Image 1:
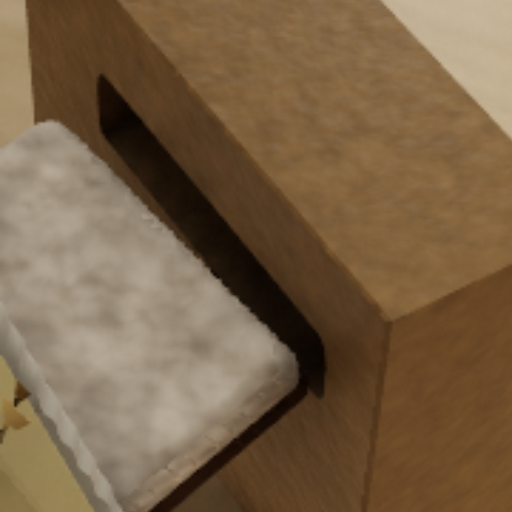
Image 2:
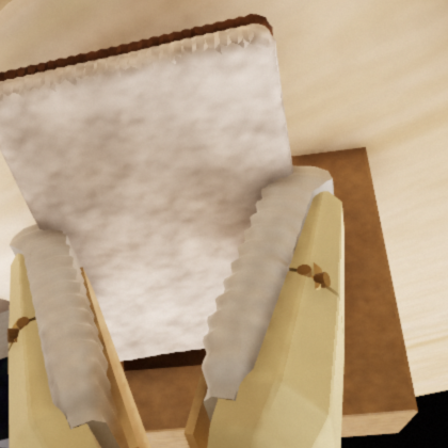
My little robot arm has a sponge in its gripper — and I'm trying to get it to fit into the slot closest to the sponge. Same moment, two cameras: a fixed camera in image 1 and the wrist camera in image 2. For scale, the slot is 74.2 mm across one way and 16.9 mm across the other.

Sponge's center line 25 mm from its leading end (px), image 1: [62, 339]
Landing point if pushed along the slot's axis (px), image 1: [207, 232]
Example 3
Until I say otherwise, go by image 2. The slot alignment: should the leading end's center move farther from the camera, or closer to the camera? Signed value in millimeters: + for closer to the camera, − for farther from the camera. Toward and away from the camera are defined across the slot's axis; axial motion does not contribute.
0.2
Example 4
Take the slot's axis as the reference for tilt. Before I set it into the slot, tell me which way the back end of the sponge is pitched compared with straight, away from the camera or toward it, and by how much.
Away from the camera by 22°
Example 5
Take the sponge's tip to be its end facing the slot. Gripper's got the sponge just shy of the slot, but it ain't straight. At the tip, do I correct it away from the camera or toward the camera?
Away
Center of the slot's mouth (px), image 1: [206, 231]
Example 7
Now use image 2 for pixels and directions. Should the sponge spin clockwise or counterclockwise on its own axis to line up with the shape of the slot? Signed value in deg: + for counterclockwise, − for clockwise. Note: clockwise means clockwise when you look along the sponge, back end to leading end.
-1
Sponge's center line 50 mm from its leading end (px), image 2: [172, 229]
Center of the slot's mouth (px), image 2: [209, 340]
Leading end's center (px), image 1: [184, 242]
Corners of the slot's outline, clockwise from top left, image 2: [104, 327], [314, 307], [321, 354], [105, 373]
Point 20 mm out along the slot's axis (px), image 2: [203, 321]
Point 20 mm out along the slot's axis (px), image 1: [96, 276]
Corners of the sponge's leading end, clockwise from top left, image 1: [55, 109], [296, 348], [319, 380], [84, 147]
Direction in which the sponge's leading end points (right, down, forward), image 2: [0.24, 0.68, 0.69]
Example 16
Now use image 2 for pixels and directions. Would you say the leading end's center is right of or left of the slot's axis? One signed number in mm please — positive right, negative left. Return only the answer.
-0.3
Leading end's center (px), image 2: [207, 336]
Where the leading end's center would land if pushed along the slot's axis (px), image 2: [208, 340]
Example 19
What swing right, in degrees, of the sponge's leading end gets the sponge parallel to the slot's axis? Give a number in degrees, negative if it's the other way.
0
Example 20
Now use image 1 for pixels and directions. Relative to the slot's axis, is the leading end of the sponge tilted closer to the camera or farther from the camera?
Closer
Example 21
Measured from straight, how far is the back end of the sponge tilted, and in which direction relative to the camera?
15°, away from the camera
